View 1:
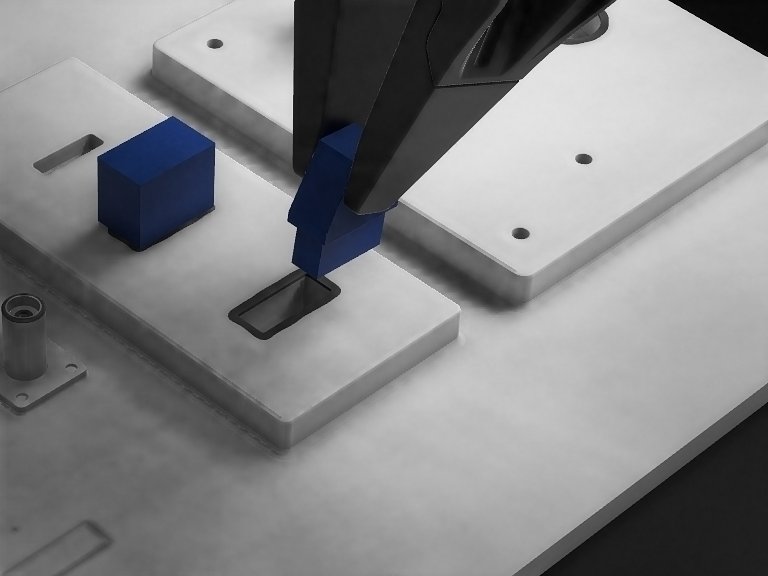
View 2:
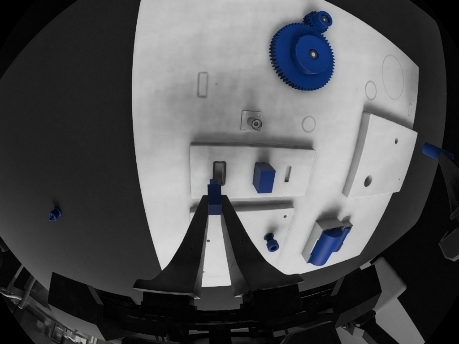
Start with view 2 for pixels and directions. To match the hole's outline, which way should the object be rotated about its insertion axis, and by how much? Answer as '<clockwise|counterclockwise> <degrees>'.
clockwise 1.5
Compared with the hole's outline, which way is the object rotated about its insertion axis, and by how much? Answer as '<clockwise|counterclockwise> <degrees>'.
counterclockwise 1.5
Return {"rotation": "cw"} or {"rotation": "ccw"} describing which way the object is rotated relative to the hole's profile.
{"rotation": "ccw"}
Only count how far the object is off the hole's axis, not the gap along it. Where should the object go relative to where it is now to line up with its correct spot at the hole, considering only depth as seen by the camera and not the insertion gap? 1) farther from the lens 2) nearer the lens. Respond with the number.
2
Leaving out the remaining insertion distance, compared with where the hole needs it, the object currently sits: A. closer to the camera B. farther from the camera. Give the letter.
B
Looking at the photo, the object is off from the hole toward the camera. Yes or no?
No
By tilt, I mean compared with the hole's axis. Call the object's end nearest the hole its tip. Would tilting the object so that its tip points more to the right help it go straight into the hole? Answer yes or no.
no
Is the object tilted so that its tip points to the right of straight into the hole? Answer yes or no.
yes
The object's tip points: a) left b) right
b
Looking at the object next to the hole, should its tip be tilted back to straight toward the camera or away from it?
Its tip should be tilted back away from the camera.
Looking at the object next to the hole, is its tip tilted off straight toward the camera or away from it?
Its tip is tilted off toward the camera.
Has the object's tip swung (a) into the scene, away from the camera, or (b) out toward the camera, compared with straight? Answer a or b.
b
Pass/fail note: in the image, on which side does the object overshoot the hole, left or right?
Left
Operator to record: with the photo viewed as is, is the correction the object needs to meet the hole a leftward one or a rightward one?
Rightward
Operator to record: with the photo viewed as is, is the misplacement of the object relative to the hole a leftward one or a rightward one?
Leftward
